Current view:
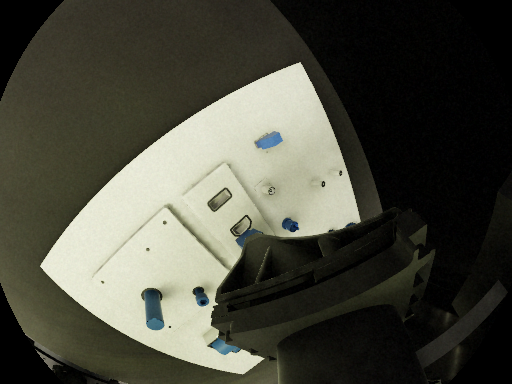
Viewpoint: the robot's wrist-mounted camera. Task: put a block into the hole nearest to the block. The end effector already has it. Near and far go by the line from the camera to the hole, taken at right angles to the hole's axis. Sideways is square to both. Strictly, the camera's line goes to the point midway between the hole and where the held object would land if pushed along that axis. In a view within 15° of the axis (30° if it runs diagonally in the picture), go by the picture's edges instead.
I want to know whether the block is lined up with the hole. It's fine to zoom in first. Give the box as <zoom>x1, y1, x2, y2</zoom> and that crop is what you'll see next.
<zoom>180, 180, 280, 280</zoom>
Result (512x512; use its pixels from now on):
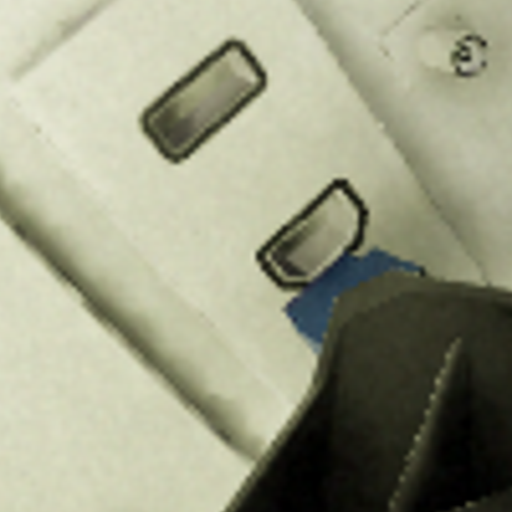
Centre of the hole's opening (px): [317, 241]
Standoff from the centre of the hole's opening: 7 mm
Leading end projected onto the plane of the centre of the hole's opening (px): [308, 281]
